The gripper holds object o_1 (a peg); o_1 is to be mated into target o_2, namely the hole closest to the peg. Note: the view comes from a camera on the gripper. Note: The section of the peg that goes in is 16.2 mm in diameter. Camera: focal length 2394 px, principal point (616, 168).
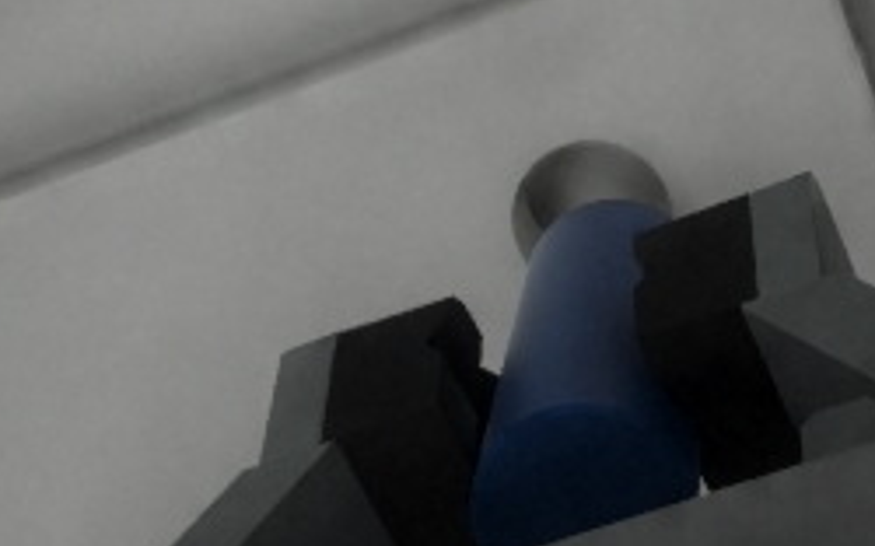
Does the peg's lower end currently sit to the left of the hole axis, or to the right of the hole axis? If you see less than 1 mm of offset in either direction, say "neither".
Right

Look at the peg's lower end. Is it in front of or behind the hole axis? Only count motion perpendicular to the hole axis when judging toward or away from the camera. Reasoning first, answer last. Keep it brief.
Leading end at (616, 282), hole at (592, 219)
Gap along the axis ≈ 35.0 mm
Pushed straight in, it lands at (632, 180)
Its miss has a component of 45.4 px toward the viewer
Scale that way ≈ 9.19 px/mm
Offset = 45.4 / 9.19 = 4.9 mm
Answer: In front

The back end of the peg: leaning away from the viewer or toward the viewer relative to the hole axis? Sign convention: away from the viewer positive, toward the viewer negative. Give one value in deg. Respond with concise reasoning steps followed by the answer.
If it were straight, the peg would be seen about 18° from end-on
It's seen about 19° from end-on
Its back end leans 19 - 18 = 1° away from the viewer, so its leading end points toward the viewer
Answer: 1

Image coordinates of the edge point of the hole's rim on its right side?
(672, 234)

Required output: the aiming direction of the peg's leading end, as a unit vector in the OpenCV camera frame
[0.05, -0.28, 0.96]

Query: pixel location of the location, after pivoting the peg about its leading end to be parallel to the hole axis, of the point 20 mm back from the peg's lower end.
(605, 357)

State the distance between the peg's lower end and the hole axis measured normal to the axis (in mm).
6.0
